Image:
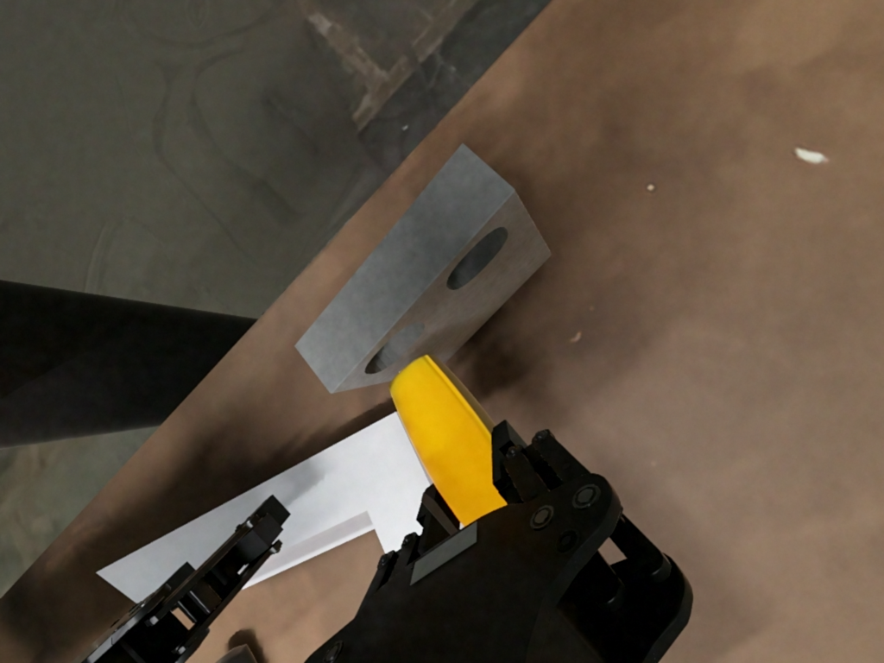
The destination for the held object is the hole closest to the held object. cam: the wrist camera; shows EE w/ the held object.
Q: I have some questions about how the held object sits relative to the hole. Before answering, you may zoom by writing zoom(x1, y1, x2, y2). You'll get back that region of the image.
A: zoom(350, 290, 600, 540)
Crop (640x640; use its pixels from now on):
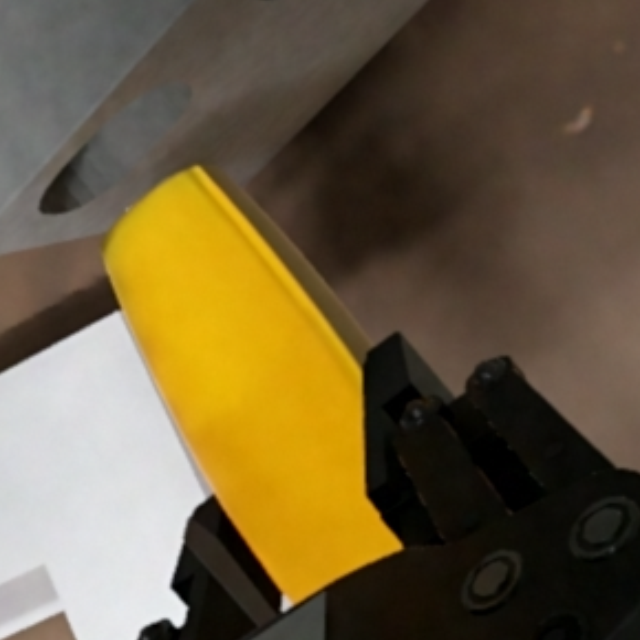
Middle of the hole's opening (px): (117, 150)
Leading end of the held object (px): (154, 199)
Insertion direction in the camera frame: [-0.65, -0.71, 0.27]
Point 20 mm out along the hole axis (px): (192, 238)
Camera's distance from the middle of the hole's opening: 17.3 cm
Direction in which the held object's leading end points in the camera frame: [-0.53, -0.74, 0.41]
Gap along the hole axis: 9.4 mm
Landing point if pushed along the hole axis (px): (120, 159)

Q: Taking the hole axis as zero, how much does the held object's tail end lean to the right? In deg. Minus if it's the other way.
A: -7

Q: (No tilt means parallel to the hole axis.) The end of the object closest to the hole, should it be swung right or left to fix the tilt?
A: It should be swung left.

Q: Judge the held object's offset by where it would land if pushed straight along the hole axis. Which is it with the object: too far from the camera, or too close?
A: Too far from the camera, 5.4 mm.

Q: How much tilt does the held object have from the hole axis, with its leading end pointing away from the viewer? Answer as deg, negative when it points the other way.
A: 8

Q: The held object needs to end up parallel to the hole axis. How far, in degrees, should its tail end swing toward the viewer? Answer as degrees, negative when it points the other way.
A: -8
